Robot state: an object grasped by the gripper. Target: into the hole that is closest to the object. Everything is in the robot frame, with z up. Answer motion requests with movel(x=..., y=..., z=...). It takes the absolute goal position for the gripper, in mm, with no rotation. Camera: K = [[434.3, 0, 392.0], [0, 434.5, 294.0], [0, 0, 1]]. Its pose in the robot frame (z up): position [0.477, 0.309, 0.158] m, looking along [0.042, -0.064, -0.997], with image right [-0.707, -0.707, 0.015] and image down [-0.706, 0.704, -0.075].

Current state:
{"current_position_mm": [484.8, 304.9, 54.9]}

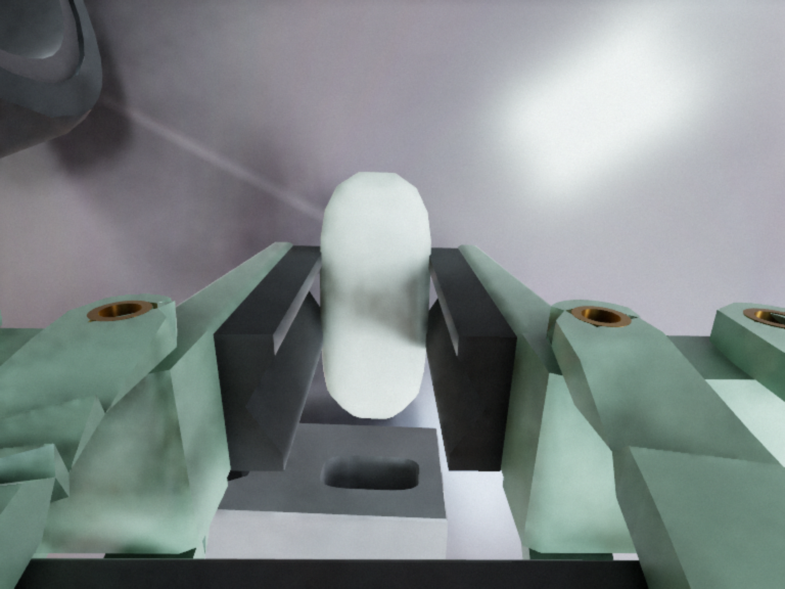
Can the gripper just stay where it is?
movel(x=484.8, y=304.9, z=54.9)
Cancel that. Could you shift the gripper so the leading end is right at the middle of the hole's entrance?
movel(x=473.9, y=316.9, z=47.3)
